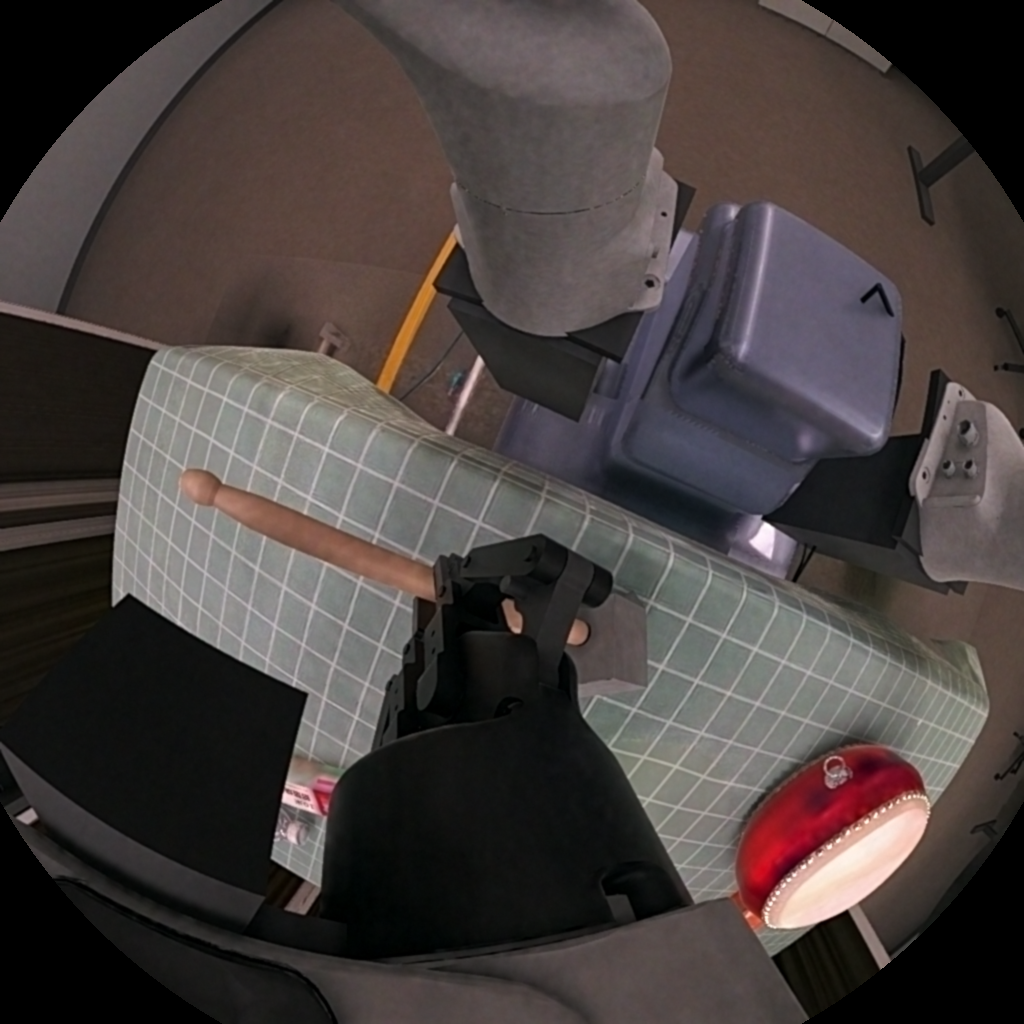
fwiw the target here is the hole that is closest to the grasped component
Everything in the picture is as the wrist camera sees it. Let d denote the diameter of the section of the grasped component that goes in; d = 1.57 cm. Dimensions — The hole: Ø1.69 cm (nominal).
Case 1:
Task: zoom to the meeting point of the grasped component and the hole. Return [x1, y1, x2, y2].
[520, 580, 620, 680]
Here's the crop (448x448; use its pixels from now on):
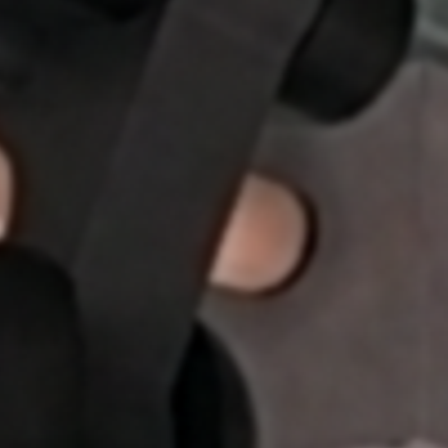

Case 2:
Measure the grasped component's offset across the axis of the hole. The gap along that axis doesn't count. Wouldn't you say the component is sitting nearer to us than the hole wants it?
Yes

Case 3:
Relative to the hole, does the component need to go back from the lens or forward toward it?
Back from the lens, 1.8 mm.

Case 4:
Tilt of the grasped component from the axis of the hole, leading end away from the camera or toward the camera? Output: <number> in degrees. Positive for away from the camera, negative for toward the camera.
2
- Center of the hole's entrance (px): (274, 240)
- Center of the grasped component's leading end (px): (273, 240)
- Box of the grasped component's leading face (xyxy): [236, 191, 312, 289]
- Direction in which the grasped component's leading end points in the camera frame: [0.76, 0.39, 0.52]
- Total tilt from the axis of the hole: 4°
